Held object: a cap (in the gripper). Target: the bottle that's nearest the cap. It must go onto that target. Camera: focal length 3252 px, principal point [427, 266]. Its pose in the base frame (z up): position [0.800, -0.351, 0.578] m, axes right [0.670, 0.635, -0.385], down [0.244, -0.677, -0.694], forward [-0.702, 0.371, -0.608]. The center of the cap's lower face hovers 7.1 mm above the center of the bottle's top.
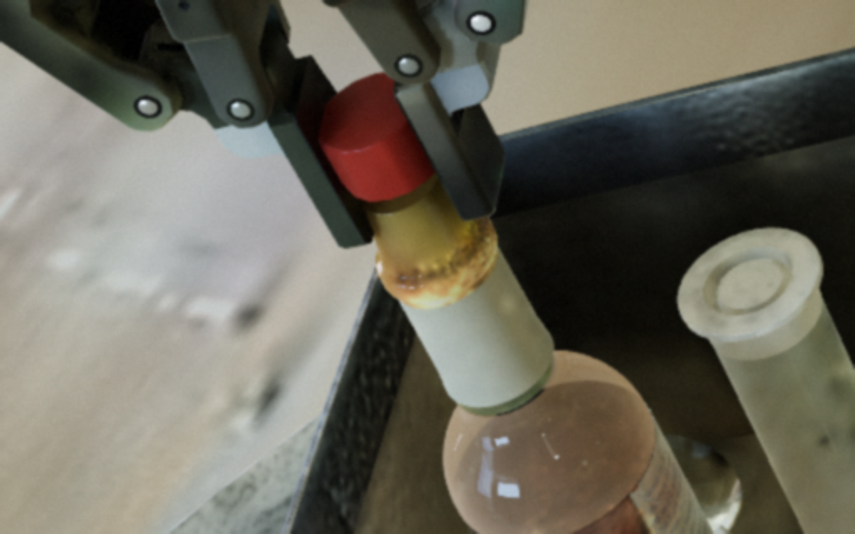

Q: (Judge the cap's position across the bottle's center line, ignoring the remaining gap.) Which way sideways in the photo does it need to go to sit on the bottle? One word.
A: left
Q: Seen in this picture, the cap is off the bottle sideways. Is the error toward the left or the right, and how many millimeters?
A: Toward the right, 1.7 mm
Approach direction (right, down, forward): [0.38, 0.69, 0.61]
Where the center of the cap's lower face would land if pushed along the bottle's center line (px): [410, 185]
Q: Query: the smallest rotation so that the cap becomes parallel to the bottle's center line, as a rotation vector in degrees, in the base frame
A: [0, 1, 0]
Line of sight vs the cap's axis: 55°
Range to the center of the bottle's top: 67.7 cm
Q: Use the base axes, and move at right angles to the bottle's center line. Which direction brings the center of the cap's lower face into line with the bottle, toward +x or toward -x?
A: -x
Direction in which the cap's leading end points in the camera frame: [0.39, 0.70, 0.60]
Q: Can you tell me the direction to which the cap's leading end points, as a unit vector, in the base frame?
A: [0.02, 0.00, -1.00]
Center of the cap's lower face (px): [396, 161]
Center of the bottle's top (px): [399, 183]
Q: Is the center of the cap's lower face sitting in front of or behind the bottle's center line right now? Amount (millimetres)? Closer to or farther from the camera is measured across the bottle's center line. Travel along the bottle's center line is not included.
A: 2.6 mm in front
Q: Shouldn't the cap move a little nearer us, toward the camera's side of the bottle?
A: No
